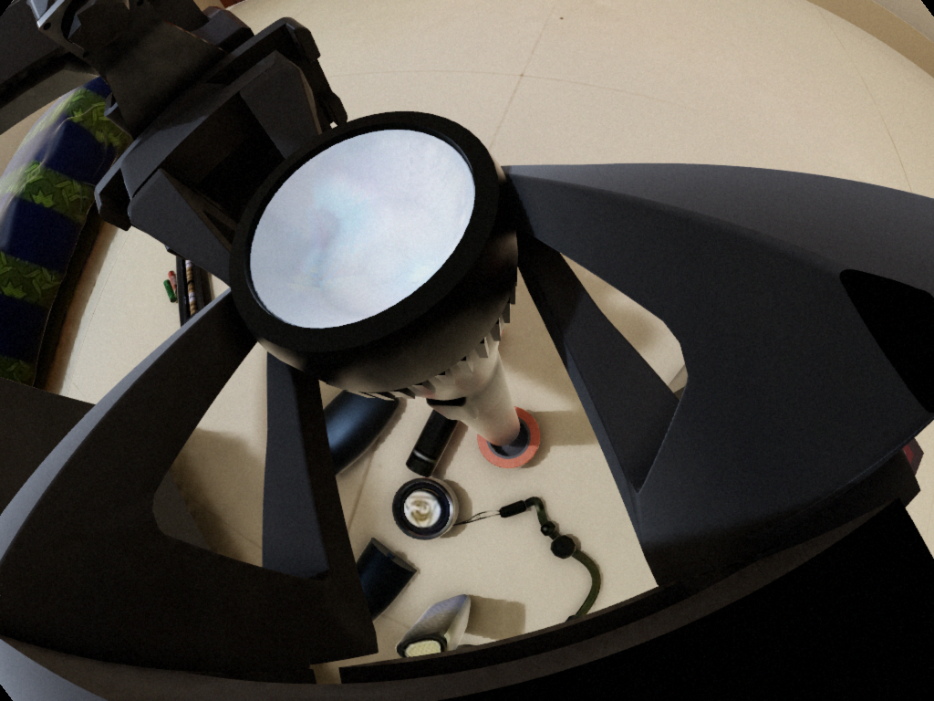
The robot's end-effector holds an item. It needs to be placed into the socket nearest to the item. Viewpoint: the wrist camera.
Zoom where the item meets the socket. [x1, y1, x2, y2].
[450, 390, 550, 490]
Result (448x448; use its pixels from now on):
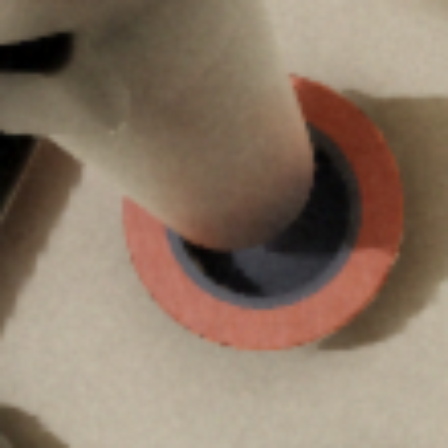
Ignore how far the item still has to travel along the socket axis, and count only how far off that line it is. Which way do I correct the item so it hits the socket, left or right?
right
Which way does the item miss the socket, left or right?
left
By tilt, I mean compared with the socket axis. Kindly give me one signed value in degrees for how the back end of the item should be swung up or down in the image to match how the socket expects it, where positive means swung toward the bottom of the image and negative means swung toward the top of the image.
+2°
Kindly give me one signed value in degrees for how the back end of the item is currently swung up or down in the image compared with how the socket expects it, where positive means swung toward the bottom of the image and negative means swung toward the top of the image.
-2°
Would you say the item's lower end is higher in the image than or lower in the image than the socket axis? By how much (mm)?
higher, 6.9 mm
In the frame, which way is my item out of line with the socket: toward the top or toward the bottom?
top
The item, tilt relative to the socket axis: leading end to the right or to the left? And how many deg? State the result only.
0 degrees
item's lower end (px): (230, 167)
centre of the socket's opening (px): (262, 210)
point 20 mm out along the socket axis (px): (252, 202)
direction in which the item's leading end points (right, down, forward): [0.17, 0.31, 0.94]
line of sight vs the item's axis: 9 degrees
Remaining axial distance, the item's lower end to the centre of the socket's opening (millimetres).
Hard to tell from nearly end-on: probably 0 to 11 mm. A side view would help.
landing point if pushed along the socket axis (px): (232, 169)
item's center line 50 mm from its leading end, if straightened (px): (196, 135)
